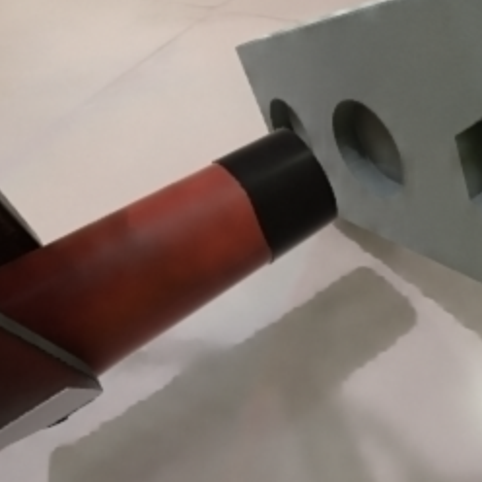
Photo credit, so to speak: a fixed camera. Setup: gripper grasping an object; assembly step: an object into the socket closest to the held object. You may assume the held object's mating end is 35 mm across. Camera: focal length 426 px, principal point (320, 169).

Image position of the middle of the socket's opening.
(365, 150)
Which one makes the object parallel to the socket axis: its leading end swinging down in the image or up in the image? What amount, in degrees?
down, 1°
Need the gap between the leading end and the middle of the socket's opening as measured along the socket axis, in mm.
22.9 mm
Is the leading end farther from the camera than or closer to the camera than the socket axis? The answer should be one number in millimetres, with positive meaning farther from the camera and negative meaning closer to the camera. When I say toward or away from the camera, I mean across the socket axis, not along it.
1.2
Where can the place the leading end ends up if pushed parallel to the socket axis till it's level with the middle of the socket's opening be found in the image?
(360, 145)
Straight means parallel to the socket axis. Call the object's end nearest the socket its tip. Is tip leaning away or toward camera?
toward
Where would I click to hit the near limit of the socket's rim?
(392, 136)
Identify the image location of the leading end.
(305, 175)
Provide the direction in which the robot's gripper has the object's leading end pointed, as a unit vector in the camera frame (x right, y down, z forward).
[0.81, -0.47, 0.35]
